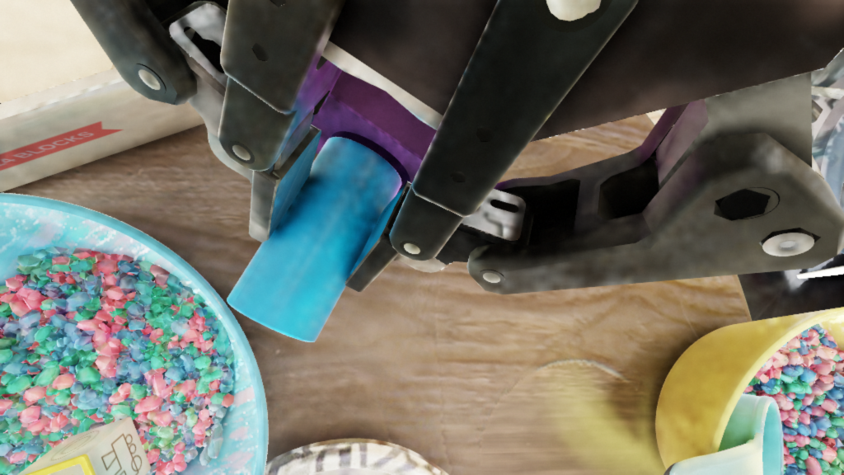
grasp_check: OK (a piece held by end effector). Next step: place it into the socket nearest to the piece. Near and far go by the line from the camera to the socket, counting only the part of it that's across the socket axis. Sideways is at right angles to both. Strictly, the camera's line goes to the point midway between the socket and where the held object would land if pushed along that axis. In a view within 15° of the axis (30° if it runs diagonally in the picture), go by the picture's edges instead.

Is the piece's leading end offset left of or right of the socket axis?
Left

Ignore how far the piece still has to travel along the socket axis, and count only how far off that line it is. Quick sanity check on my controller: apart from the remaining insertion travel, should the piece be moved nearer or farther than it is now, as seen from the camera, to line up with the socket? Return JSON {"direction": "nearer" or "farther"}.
{"direction": "farther"}

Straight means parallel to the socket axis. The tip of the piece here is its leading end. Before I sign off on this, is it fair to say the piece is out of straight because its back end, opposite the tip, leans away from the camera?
Yes

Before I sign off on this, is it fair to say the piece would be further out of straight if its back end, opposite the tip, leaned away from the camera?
Yes

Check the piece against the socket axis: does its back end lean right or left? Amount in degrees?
1° right

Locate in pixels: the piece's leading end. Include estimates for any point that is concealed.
x=365, y=163

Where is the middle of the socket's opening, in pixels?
x=370, y=162

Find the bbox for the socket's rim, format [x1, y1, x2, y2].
[331, 131, 410, 189]

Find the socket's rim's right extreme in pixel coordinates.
x=407, y=187

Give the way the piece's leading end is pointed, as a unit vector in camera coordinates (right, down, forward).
[0.44, -0.86, 0.24]

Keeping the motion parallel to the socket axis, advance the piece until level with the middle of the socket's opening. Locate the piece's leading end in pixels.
x=368, y=158

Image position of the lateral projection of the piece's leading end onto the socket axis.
x=367, y=168
